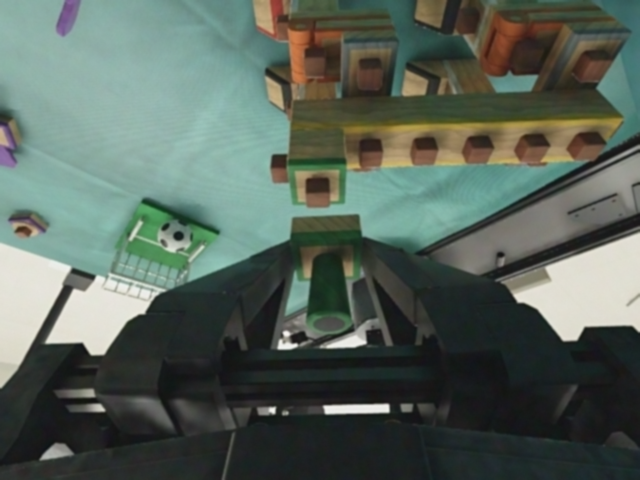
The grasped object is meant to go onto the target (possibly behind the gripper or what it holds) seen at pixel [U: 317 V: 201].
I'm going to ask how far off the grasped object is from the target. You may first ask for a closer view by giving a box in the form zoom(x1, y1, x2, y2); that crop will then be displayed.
zoom(220, 160, 390, 330)
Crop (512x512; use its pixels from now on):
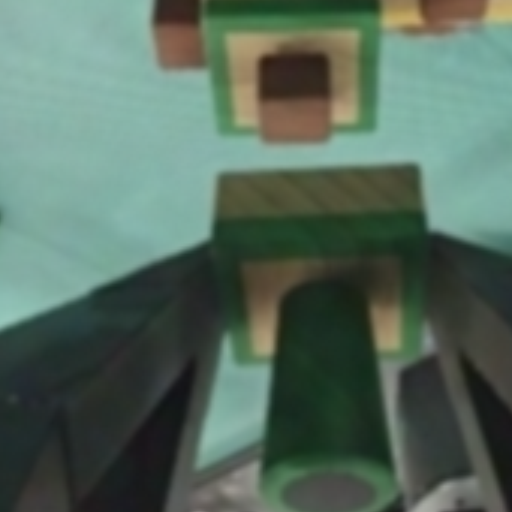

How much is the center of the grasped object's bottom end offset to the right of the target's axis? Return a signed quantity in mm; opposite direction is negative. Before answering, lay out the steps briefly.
Leading end at [322, 231], target at [294, 124]
Gap along the axis ≈ 24.3 mm
Pushed straight on, it lands at [319, 123]
Its miss has a component of 24.3 px right
Scale that way ≈ 5.62 px/mm
Offset = 24.3 / 5.62 = 4.3 mm
Final answer: +4.3

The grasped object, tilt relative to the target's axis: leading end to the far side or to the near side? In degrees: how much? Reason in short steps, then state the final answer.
If it were straight, the grasped object would be seen about 52° from end-on
It's seen about 48° from end-on
Its tail end leans 52 - 48 = 4° to the near side, so its leading end points to the far side
Final answer: 4 degrees to the far side

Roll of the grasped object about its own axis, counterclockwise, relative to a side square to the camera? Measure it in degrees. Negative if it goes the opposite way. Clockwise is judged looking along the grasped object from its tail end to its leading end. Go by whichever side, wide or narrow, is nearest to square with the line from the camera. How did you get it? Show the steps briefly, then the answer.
Across its leading end, its midline runs from [226, 235] to [418, 227]
Square to the camera, that would run from [225, 233] to [418, 229]
So it's rolled about 2° counterclockwise
Final answer: +2

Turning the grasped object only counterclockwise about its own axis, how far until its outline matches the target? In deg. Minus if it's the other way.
-2
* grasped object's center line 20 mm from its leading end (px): [324, 330]
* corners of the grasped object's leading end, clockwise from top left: [214, 167], [421, 157], [416, 287], [236, 295]
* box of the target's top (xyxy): [256, 98, 330, 149]
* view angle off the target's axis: 46 degrees
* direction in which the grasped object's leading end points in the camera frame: [0.00, -0.75, 0.66]
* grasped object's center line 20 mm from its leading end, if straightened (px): [325, 336]
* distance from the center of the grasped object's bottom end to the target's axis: 4.3 mm
